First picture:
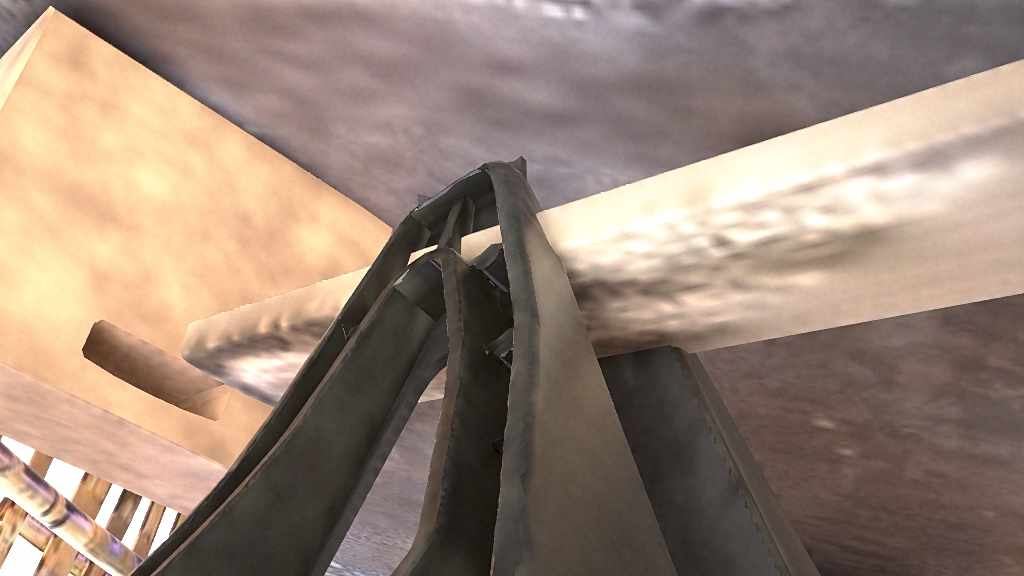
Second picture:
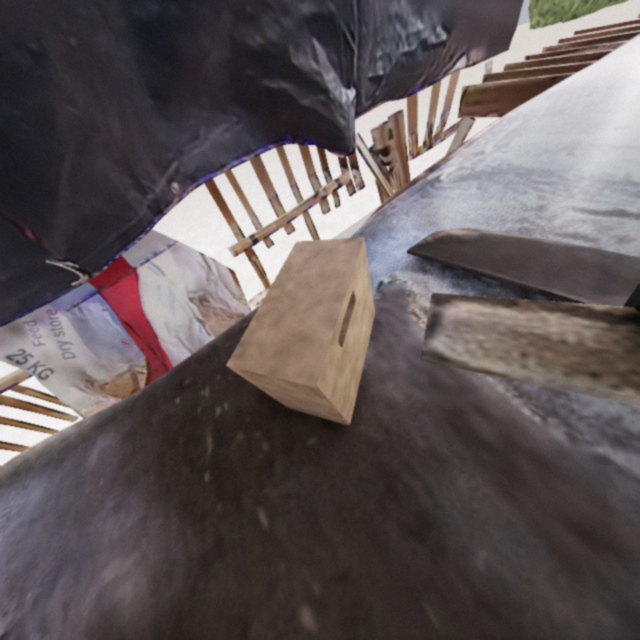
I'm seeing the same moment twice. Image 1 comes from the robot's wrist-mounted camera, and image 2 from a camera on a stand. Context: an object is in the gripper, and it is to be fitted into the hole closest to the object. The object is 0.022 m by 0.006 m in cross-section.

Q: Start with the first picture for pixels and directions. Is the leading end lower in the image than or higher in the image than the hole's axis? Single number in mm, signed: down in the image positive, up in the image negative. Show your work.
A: Leading end at [254, 374], hole at [158, 373]
Gap along the axis ≈ 26.1 mm
Pushed straight in, it lands at [164, 406]
Its miss has a component of 33.4 px down in the image
Scale that way ≈ 6.9 px/mm
Offset = 33.4 / 6.9 = 4.8 mm
So: 4.8

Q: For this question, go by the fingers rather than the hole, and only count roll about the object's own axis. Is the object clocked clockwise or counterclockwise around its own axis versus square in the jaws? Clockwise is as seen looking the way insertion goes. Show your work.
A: Across its leading end, its midline runs from [248, 395] to [261, 353]
Square in the fingers, that would run from [245, 394] to [263, 354]
So it's rolled about 8° counterclockwise
So: counterclockwise

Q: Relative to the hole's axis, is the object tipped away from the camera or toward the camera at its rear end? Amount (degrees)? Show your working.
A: If it were straight, the object would be seen about 31° from end-on
It's seen about 34° from end-on
Its rear end leans 34 - 31 = 3° away from the camera, so its leading end points toward the camera
So: 3° away

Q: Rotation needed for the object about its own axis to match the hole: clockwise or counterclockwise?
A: clockwise

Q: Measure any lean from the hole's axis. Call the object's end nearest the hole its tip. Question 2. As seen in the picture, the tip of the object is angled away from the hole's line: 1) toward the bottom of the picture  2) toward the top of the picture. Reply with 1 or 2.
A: 2

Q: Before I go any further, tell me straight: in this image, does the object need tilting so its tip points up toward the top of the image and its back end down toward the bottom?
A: No
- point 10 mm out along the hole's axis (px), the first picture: [190, 360]
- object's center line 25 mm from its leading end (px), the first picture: [374, 345]
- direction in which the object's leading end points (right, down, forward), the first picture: [-0.70, 0.18, 0.69]
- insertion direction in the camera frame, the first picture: [-0.65, 0.23, 0.72]
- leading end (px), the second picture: [426, 324]
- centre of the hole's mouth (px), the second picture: [347, 317]
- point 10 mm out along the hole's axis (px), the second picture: [375, 320]
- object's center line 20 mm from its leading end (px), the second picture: [511, 336]
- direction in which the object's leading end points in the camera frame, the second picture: [-0.88, -0.14, 0.45]
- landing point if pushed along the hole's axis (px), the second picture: [343, 317]
